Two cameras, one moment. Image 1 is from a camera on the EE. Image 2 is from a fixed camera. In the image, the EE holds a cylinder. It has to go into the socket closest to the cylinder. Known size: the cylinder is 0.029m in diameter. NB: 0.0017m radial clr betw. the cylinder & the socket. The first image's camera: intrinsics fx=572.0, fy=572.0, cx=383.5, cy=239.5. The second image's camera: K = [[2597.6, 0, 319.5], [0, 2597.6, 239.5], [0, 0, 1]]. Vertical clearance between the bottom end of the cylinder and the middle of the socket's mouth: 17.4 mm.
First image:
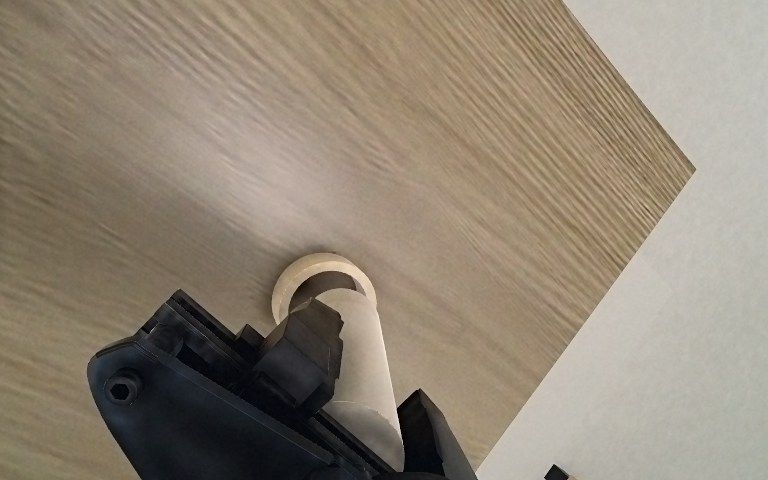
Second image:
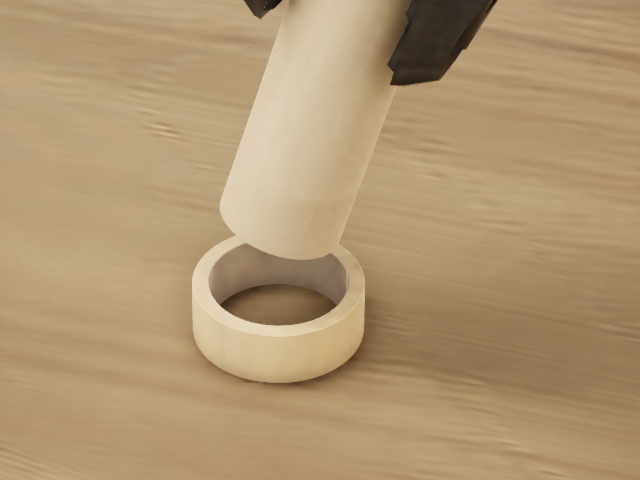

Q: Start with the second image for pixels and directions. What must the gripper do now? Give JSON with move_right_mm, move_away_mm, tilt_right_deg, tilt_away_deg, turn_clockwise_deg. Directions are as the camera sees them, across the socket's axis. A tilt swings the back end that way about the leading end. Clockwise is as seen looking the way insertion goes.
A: {"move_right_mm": -0.2, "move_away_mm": 0.0, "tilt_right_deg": -16, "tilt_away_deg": -4, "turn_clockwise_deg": 0}
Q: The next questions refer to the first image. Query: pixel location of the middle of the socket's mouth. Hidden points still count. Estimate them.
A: (329, 310)
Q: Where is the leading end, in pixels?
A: (340, 325)
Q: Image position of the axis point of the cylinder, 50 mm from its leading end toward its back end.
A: (340, 383)
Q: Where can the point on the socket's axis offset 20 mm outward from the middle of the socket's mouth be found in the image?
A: (343, 328)
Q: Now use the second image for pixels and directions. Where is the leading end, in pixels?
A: (279, 222)
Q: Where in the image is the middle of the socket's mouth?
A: (278, 280)
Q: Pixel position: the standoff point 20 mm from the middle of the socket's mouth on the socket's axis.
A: (278, 212)
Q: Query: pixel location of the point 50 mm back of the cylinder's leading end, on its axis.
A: (344, 41)
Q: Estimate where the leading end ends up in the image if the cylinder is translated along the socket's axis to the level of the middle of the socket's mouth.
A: (279, 280)
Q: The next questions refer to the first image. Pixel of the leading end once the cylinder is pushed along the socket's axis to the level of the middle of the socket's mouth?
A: (328, 310)
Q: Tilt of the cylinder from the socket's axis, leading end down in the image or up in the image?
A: down
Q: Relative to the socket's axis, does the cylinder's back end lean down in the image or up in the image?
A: up
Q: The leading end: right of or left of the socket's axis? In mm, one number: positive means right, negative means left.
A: -0.2
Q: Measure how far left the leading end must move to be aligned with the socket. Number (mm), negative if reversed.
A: -0.2
